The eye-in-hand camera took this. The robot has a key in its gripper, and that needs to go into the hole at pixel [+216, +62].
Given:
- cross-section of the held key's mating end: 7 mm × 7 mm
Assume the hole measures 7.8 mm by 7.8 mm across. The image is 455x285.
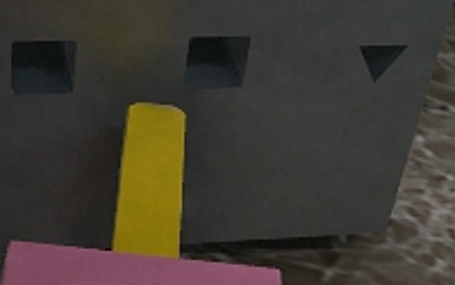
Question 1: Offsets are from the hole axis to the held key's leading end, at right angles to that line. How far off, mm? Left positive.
9.5 mm
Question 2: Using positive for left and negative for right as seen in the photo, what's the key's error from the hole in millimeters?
+9.5 mm
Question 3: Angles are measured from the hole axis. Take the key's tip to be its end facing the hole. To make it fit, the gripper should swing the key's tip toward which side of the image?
Left
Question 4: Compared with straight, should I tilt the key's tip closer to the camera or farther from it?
Closer to the camera.
